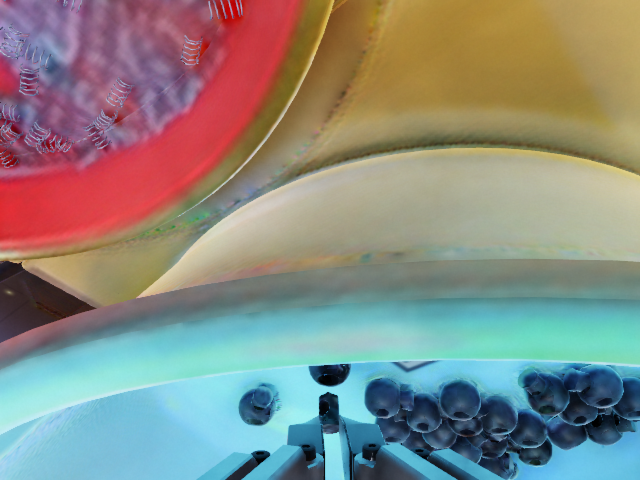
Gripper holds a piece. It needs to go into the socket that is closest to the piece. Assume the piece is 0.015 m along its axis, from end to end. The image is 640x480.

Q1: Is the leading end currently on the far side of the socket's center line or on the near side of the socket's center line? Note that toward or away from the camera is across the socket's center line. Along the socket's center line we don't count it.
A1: far side

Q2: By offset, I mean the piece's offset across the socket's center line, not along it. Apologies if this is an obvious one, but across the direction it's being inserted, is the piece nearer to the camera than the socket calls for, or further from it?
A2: further

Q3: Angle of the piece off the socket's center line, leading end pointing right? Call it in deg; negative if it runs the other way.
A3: -5

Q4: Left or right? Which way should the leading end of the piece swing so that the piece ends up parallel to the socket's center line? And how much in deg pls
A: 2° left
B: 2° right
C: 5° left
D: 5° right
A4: D

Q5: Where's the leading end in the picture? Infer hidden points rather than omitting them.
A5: x=328, y=393

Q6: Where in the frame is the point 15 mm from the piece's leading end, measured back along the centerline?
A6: x=329, y=428

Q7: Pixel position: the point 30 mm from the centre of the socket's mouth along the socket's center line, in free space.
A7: x=324, y=452

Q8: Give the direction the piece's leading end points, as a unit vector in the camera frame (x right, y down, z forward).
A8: [-0.02, -0.73, 0.68]

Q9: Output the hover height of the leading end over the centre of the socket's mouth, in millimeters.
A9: 3 mm

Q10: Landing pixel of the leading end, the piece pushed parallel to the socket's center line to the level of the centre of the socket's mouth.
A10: x=328, y=386

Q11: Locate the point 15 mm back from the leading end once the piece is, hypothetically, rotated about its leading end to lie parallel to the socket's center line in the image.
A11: x=326, y=428

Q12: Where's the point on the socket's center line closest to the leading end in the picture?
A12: x=328, y=387
